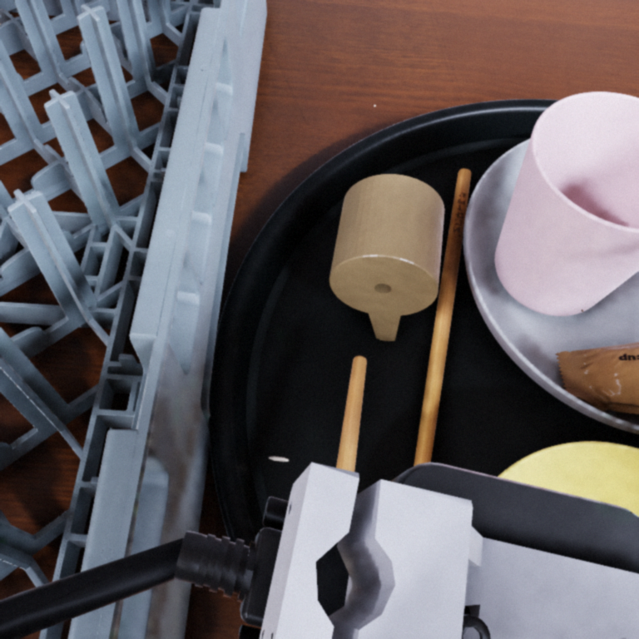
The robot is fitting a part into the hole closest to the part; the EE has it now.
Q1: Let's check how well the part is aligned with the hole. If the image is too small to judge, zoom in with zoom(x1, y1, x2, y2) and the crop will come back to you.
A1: zoom(290, 230, 460, 400)
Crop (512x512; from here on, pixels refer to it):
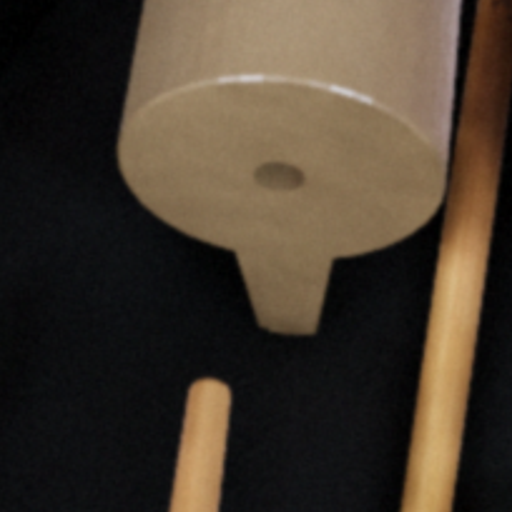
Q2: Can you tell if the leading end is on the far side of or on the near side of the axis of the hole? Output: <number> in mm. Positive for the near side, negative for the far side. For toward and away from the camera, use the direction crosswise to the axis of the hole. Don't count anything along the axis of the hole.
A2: -2.3
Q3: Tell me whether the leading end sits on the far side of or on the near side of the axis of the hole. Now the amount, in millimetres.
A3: far side, 2.3 mm
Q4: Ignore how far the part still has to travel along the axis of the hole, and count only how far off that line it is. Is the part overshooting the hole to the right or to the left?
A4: left
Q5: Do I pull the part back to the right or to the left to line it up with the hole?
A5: right
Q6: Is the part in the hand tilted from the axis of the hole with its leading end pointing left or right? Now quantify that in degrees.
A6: left, 0.5 degrees
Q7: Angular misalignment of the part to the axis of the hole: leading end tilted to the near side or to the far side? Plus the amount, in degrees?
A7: far side, 7.5 degrees
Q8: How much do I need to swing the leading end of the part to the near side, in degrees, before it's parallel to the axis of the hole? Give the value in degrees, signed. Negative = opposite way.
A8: 7.5
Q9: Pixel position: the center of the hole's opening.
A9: (278, 176)
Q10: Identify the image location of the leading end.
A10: (210, 386)
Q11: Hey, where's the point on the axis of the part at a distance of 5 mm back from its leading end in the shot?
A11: (206, 417)
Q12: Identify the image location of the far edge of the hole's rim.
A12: (276, 190)
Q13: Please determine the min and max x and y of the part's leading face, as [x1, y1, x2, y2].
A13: [190, 374, 231, 398]
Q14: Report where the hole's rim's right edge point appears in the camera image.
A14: (305, 180)
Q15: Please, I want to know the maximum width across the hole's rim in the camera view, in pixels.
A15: 53 px
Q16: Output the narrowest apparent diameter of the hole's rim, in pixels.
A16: 28 px
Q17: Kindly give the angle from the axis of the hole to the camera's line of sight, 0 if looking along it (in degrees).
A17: 57.1 degrees
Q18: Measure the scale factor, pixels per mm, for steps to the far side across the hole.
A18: 3.9
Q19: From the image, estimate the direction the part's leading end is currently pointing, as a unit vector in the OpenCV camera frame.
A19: [0.15, -0.79, 0.60]
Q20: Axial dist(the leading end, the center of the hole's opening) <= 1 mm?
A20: no
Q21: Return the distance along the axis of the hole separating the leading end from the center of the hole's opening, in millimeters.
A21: 33.0 mm
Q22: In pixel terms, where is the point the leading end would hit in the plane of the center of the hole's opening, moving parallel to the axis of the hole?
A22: (240, 180)
